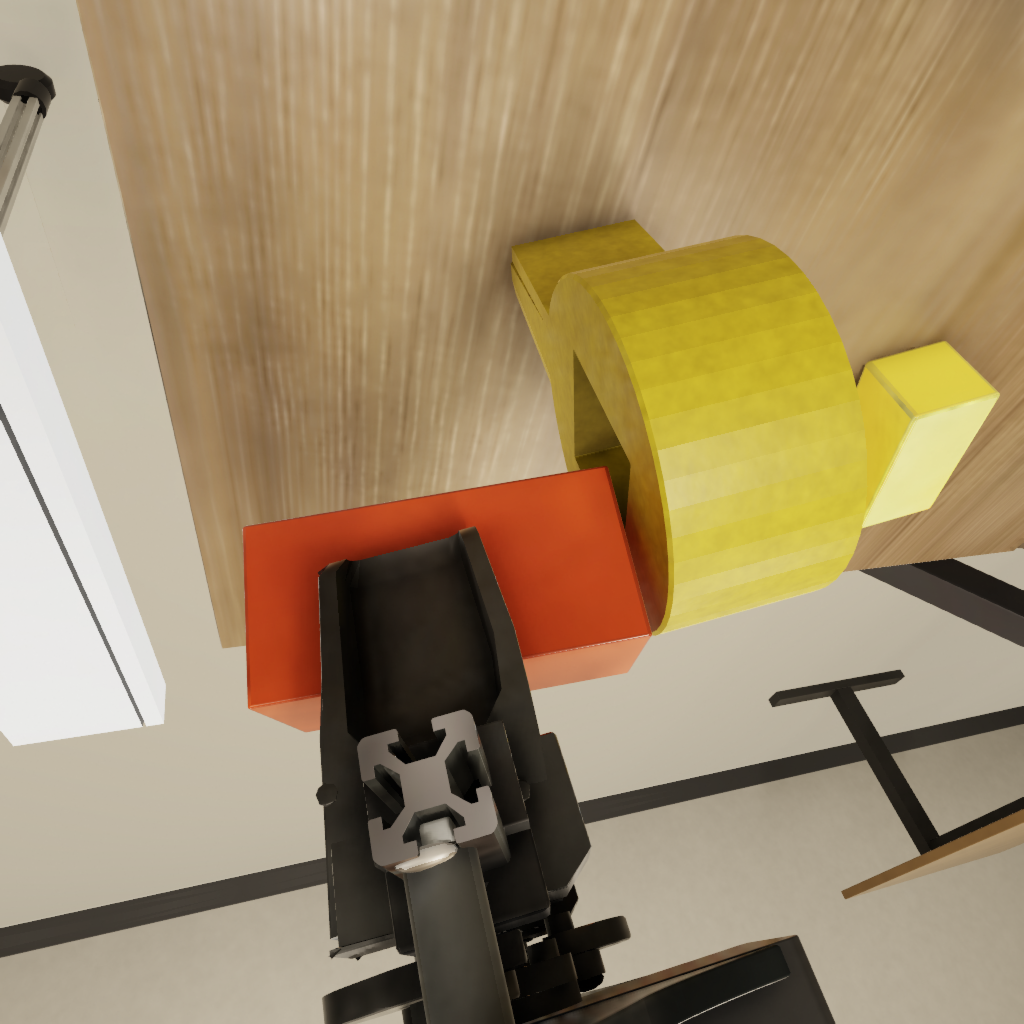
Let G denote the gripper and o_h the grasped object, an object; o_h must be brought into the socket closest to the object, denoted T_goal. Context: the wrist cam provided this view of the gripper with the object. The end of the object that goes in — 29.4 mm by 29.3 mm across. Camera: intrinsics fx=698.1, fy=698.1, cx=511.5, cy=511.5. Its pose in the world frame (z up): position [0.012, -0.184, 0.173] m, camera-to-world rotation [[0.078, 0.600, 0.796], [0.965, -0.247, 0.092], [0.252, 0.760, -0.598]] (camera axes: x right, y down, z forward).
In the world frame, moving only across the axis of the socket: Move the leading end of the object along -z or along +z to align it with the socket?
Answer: -z
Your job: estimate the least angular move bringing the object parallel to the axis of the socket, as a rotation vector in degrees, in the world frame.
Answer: [-5, 0, 1]
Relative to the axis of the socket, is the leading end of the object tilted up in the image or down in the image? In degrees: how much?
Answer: Down, 4.7°
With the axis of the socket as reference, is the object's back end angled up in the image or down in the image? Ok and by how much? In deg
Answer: Up, 4.7°
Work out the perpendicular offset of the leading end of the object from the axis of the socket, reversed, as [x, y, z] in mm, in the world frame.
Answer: [-5.6, 0.0, -21.8]
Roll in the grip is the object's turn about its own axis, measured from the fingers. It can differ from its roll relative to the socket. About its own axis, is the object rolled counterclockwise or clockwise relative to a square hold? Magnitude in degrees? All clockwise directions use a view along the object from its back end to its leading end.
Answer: Clockwise, 9.4°
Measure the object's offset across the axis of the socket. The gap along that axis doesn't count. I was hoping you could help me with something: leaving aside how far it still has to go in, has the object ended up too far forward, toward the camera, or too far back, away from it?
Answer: forward
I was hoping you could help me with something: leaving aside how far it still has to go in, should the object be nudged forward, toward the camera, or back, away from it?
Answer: back
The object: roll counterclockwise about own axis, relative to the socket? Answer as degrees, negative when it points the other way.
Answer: -13.7
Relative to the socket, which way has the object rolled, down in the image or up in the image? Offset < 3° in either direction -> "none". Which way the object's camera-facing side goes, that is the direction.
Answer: Down
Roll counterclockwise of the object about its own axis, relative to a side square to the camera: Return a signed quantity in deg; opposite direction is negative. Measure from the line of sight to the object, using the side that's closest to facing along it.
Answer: 17.6
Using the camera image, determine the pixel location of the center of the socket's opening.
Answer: [598, 460]
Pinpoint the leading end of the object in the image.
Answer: [619, 574]
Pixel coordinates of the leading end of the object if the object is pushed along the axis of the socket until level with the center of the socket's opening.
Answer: [638, 569]
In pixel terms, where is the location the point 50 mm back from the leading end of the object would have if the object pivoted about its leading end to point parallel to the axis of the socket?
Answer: [337, 650]
